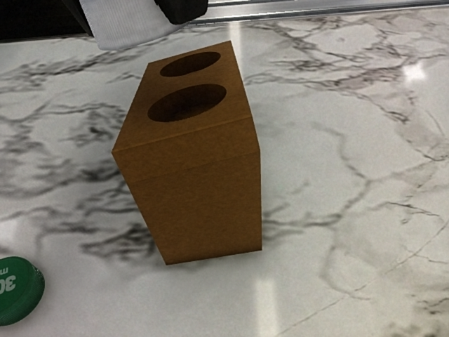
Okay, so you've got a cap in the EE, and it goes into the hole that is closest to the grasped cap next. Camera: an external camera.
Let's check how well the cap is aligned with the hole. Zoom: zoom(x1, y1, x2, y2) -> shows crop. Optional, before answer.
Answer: zoom(30, 0, 260, 230)
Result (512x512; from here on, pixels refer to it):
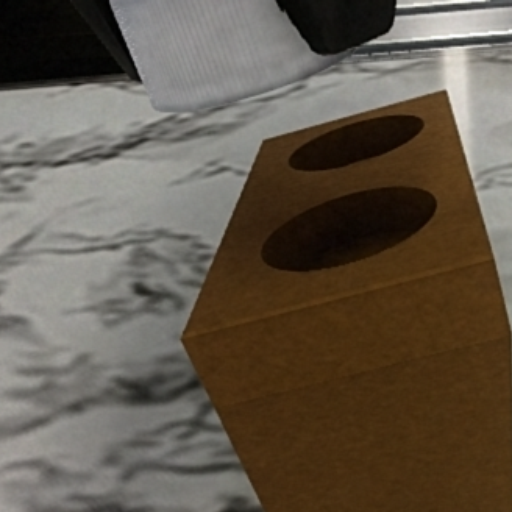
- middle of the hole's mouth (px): (348,225)
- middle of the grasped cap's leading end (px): (256,73)
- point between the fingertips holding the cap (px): (265,47)
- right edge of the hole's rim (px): (434,196)
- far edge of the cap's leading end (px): (253,57)
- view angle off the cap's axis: 81°
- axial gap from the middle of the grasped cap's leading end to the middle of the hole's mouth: 30 mm
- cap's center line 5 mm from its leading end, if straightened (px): (243,37)
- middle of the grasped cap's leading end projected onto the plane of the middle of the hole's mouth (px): (324,262)
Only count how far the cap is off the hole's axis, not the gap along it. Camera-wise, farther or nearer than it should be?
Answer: Nearer
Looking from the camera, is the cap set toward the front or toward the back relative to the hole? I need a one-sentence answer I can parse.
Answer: It is set toward the front.
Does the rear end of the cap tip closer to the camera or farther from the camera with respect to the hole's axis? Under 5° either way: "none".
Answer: none
